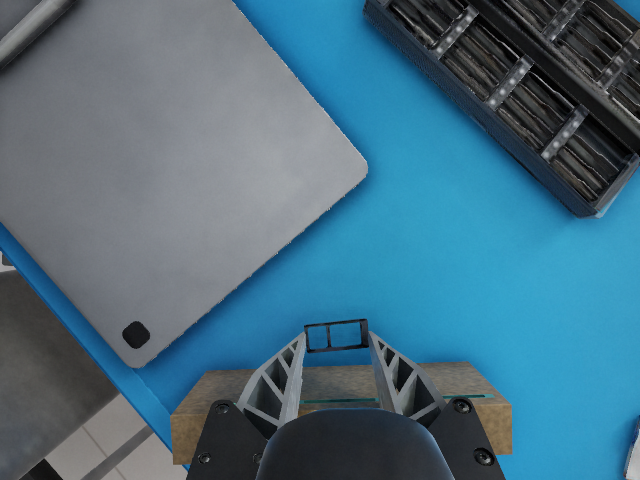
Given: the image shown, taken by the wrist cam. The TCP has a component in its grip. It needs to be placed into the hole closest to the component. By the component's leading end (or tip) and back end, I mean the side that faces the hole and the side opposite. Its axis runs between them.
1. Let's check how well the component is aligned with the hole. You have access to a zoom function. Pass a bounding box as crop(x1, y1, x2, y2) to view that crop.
crop(270, 290, 420, 440)
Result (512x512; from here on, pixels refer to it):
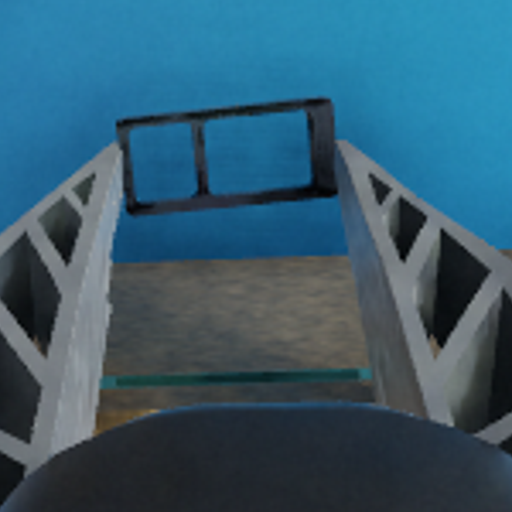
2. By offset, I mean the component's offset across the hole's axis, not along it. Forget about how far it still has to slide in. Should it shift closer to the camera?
Yes
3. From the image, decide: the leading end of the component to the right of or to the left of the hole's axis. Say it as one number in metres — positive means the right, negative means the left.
0.000
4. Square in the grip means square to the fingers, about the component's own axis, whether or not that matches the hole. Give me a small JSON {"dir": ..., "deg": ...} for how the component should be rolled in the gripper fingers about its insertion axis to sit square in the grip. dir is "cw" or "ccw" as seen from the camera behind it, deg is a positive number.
{"dir": "cw", "deg": 9}
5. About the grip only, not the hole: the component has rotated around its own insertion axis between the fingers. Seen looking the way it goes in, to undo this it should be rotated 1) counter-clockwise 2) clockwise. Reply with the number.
2
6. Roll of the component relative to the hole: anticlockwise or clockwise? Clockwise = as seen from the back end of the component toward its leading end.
anticlockwise
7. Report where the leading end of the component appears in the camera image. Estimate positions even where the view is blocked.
(233, 205)
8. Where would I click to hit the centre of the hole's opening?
(237, 378)
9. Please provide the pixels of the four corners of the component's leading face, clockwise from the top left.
(125, 214), (337, 193), (339, 196), (126, 217)
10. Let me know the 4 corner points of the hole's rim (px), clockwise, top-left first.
(116, 377), (359, 369), (361, 378), (114, 387)
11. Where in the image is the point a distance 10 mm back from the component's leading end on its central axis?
(230, 135)
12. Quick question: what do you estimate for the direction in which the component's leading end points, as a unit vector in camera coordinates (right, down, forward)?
[0.05, 1.00, 0.06]
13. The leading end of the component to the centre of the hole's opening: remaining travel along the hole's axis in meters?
0.019 m
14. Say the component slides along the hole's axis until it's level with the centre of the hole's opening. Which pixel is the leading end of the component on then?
(238, 334)
